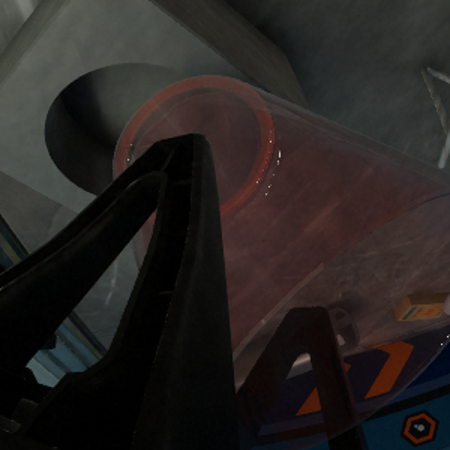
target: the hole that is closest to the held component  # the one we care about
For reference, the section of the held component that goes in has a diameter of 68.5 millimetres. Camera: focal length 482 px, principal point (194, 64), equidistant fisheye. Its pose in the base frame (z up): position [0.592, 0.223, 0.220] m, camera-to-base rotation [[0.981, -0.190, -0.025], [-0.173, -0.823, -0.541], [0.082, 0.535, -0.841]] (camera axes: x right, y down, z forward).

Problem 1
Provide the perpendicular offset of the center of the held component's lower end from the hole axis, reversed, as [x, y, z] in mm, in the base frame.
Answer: [-21.4, 0.7, 0.0]

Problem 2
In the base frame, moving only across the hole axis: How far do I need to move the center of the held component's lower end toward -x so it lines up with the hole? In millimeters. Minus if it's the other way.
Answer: 21

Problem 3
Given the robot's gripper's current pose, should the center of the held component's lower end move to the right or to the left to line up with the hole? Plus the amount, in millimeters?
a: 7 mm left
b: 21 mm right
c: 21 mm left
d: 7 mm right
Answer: c

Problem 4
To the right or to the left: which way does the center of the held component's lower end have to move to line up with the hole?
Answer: Left

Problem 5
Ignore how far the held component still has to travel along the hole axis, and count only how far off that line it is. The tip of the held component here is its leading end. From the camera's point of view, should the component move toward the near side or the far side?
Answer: Toward the far side.

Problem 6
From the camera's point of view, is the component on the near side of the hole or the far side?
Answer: The near side.

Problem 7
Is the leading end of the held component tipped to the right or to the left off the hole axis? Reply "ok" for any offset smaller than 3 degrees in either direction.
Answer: Left

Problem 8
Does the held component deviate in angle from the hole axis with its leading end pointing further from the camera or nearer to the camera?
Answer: Further

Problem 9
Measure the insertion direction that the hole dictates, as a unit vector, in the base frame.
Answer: [0.00, 0.00, -1.00]
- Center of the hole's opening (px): (136, 142)
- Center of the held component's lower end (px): (196, 156)
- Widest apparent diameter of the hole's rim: 186 px
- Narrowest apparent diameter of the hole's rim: 139 px
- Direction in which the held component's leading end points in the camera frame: [-0.39, -0.30, 0.87]
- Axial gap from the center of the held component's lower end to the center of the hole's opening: 13 mm
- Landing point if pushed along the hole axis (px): (193, 133)
